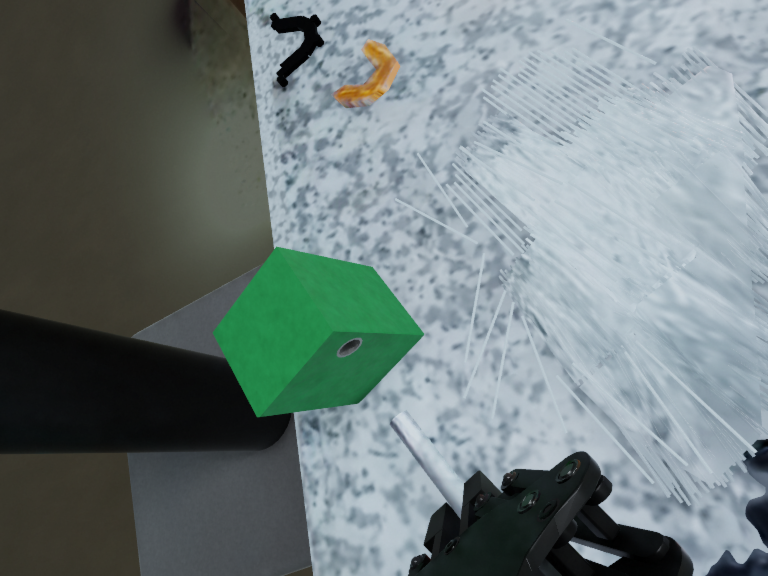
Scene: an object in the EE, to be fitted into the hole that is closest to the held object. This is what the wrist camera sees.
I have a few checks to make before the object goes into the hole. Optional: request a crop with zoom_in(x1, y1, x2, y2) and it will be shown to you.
zoom_in(220, 230, 480, 490)
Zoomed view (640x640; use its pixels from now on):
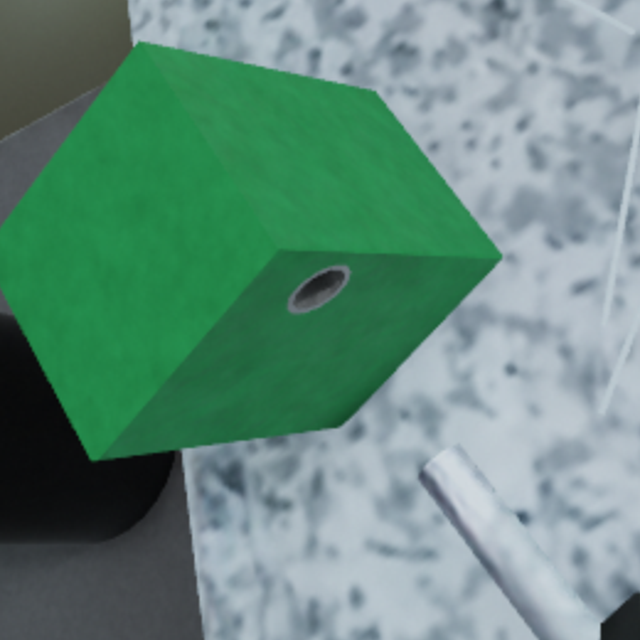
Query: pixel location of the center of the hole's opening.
(319, 289)
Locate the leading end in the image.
(439, 462)
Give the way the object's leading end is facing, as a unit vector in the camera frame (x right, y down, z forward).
[-0.59, -0.68, 0.43]
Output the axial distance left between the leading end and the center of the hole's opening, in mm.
31
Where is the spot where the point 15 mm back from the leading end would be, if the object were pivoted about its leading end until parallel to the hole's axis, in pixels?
(500, 551)
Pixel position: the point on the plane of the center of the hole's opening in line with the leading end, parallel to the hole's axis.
(328, 298)
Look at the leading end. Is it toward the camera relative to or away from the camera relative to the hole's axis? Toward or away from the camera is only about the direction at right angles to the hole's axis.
Away
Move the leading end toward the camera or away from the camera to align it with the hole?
Toward
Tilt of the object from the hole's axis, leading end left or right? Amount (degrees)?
3.2° left
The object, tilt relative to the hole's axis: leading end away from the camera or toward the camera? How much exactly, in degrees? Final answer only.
1.5° toward
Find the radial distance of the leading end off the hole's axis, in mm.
4
